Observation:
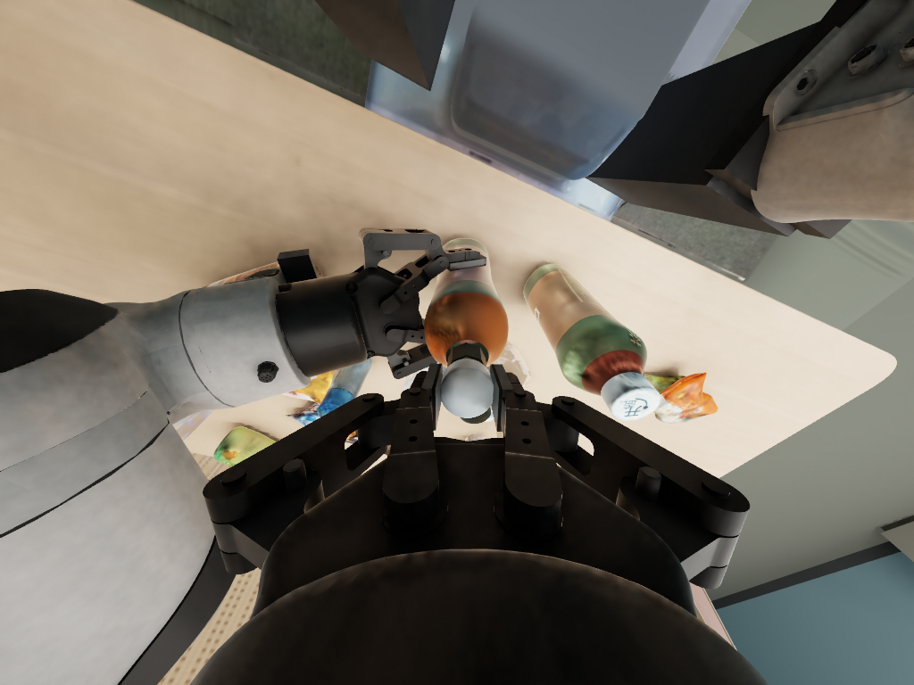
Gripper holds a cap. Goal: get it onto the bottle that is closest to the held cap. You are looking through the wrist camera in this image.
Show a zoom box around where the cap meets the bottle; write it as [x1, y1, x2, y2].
[410, 330, 510, 430]
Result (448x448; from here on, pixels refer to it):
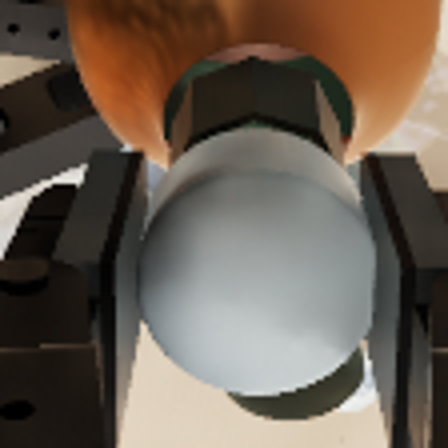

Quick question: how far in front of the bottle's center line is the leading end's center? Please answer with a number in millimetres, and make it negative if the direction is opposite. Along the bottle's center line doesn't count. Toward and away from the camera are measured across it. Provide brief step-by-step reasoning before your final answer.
Leading end at [255, 232], bottle at [257, 184]
Gap along the axis ≈ 5.9 mm
Pushed straight on, it lands at [254, 203]
Its miss has a component of 18.9 px away from the viewer
Scale that way ≈ 5.64 px/mm
Offset = 18.9 / 5.64 = 3.4 mm
Answer: -3.4

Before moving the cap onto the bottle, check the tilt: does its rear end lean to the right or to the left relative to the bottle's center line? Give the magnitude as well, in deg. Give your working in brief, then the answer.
Leading end at [255, 232]
10 mm back along its center line: [256, 262]
If it were straight, that would be at [257, 285]
The difference has a component of 0.1 px to the right
At about 7.95 px/mm, that's 0.1 / 7.95 = 0.0 mm
Its rear end leans asin(0.0 / 10) = 0° that way
Answer: 0°

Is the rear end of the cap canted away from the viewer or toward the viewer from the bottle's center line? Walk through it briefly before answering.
If it were straight, the cap would be seen about 42° from end-on
It's seen about 22° from end-on
Its rear end leans 42 - 22 = 20° toward the viewer, so its leading end points away from the viewer
Answer: toward
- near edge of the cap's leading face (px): [251, 126]
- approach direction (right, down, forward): [0.00, -0.55, 0.84]
